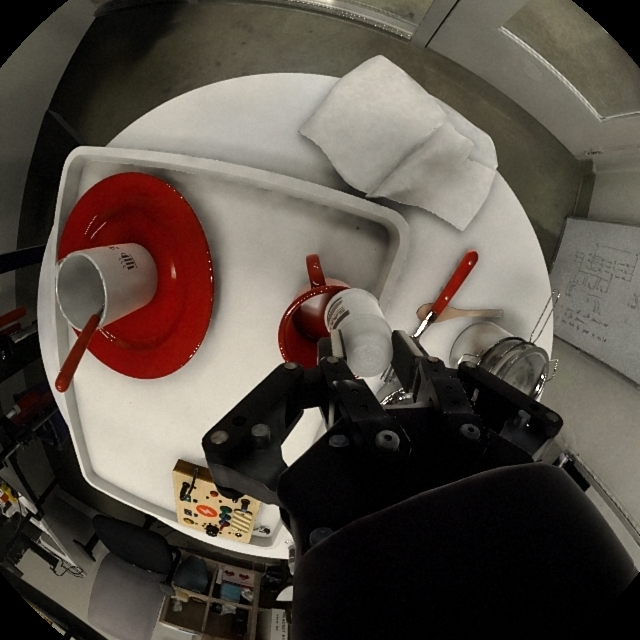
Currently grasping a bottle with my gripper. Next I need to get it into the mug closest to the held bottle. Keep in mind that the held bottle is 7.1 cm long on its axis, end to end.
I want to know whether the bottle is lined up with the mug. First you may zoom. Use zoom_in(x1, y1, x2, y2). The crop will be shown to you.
zoom_in(230, 190, 480, 440)
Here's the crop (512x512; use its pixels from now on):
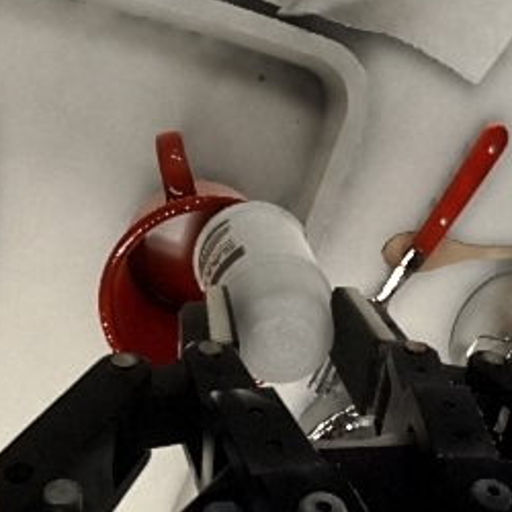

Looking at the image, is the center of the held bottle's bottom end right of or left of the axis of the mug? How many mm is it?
21.5 mm right

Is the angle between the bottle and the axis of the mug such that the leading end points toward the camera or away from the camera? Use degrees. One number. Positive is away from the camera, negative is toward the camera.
-3

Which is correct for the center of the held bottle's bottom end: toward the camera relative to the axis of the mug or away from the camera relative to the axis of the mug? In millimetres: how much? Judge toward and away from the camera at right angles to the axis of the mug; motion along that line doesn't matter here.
18.2 mm toward
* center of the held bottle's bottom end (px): (252,258)
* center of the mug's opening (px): (209,307)
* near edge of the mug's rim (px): (182,214)
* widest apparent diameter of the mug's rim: 196 px
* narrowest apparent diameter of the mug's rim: 180 px
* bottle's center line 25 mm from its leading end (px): (262,283)
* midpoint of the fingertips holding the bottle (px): (277,316)
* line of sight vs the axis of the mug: 22 deg
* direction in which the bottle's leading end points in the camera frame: [-0.03, -0.35, 0.93]
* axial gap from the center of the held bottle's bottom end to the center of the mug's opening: 8.8 mm
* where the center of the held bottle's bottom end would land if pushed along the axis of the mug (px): (249,252)
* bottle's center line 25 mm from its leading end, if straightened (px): (261,280)
